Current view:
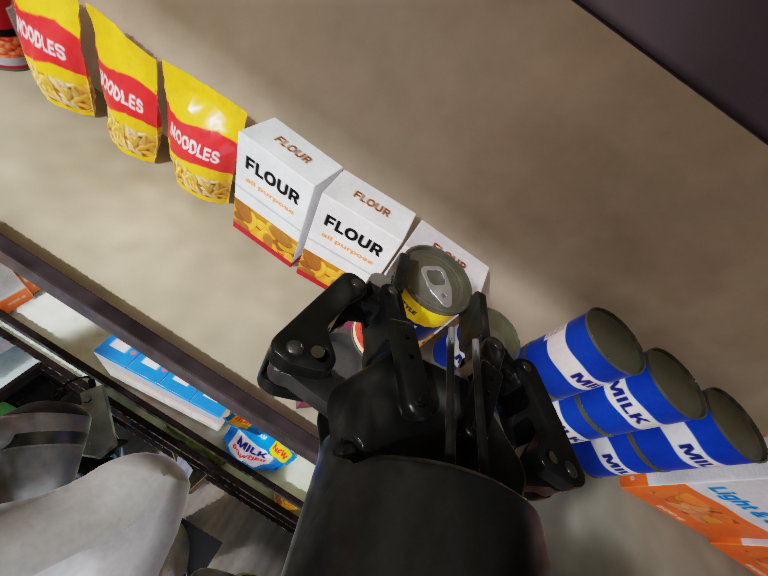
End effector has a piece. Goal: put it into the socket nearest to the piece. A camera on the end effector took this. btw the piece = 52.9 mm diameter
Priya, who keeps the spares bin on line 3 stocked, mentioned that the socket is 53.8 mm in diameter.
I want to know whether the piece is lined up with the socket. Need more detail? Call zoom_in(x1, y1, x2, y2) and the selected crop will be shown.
zoom_in(280, 240, 480, 440)
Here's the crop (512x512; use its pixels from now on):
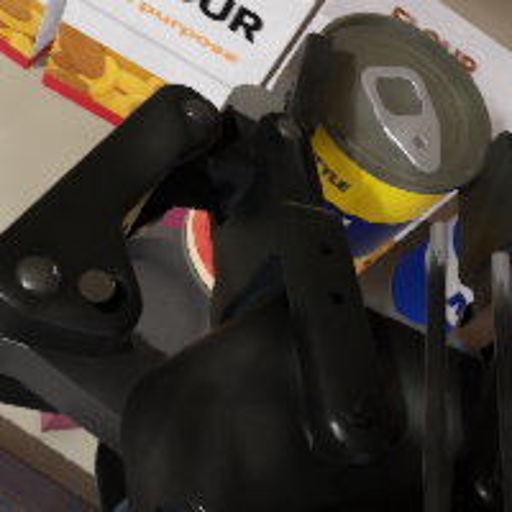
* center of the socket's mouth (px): (156, 298)
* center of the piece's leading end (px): (256, 246)
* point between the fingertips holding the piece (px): (398, 104)
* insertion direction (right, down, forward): [-0.40, 0.53, 0.75]
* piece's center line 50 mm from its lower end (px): (326, 175)
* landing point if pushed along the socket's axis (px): (189, 319)

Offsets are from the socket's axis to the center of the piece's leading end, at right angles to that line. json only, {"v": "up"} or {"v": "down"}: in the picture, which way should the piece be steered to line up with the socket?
{"v": "up"}

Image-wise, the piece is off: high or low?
Low

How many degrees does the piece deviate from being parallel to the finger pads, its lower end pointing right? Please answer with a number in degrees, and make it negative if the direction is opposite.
0
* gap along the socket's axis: 69.1 mm

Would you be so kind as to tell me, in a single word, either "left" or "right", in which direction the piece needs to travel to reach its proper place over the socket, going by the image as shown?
left
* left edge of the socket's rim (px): (90, 287)

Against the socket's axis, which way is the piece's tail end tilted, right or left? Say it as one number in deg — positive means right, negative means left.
+1
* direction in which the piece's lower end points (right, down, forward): [-0.41, 0.53, 0.74]
